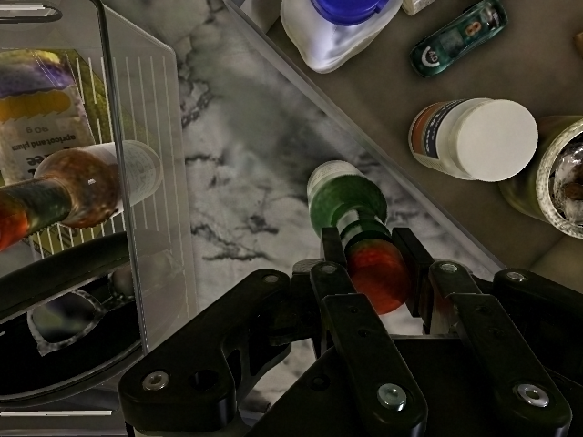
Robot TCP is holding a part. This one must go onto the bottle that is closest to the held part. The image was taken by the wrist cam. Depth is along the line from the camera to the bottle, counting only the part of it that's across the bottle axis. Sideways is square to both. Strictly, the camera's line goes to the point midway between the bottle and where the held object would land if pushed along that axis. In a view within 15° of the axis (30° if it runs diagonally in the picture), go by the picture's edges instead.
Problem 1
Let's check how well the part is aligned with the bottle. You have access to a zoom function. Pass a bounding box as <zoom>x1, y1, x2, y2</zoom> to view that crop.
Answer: <zoom>290, 210, 420, 340</zoom>
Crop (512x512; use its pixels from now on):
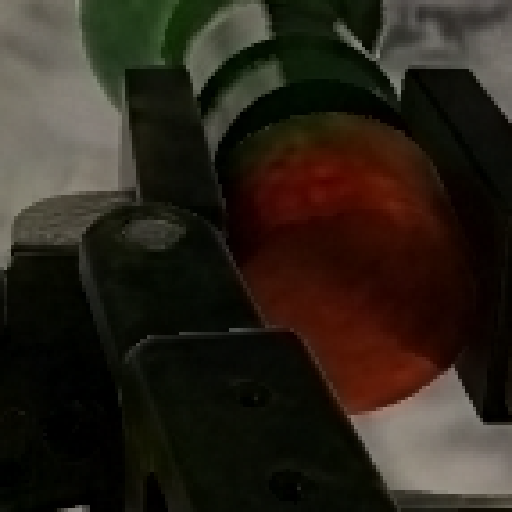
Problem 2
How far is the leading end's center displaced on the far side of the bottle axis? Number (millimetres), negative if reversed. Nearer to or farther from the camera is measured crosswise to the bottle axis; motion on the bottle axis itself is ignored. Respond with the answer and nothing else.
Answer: 0
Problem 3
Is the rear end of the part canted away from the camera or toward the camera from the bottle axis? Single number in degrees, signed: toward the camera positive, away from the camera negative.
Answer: -14
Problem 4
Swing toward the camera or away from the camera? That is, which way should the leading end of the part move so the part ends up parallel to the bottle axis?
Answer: away
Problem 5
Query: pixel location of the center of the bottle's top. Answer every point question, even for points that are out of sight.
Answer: (316, 181)
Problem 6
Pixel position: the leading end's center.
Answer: (316, 220)
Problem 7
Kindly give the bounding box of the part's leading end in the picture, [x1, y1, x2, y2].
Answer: [189, 110, 443, 321]
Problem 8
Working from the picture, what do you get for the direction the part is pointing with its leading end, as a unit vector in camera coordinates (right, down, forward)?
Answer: [-0.01, -0.48, 0.88]
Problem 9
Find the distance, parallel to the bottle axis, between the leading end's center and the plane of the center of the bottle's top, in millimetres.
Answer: 9 mm
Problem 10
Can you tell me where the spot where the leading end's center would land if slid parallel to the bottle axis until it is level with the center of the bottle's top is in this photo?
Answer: (302, 189)
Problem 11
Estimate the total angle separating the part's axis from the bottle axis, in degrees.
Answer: 15 deg
